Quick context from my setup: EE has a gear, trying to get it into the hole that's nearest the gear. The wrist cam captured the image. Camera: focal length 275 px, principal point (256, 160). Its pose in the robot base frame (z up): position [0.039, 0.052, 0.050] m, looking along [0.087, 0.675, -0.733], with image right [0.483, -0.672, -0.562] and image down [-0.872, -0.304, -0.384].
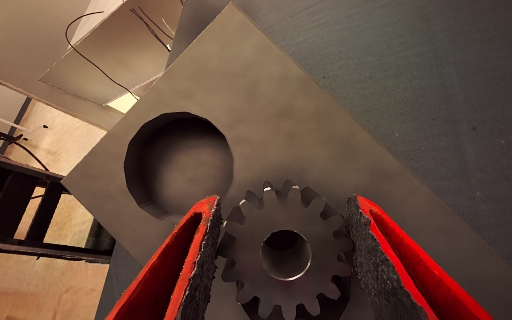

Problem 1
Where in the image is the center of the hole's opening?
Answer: (293, 282)
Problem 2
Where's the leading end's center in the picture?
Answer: (280, 232)
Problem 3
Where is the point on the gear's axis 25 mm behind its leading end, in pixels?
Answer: (285, 254)
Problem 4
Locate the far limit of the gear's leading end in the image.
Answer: (288, 284)
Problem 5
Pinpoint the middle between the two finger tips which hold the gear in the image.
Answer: (282, 218)
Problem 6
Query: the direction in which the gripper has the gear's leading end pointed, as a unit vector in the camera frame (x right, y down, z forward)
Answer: [0.02, -0.01, 1.00]
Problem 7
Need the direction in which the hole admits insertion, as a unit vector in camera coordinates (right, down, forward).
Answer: [0.06, 0.01, 1.00]
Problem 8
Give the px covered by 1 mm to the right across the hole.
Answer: 2.5
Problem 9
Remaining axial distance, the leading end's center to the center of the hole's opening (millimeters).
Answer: 3.2 mm
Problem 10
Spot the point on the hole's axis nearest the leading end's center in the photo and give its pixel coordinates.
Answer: (293, 286)
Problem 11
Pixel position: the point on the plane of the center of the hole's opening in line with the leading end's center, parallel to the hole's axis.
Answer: (280, 230)
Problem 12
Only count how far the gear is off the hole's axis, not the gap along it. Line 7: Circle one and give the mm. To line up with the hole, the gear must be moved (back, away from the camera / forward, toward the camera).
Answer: Back, away from the camera, 21.8 mm
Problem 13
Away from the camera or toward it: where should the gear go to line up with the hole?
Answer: Away from it
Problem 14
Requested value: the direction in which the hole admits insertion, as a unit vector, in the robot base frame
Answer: [0.11, 0.63, -0.77]
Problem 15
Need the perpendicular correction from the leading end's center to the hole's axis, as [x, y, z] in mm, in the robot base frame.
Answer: [-16.0, -10.3, -10.8]
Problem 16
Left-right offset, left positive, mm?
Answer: 1.9 mm
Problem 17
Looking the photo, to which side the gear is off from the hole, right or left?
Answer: Left
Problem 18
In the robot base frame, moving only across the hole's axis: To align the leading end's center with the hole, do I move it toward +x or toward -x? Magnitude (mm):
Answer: -x, 16.0 mm
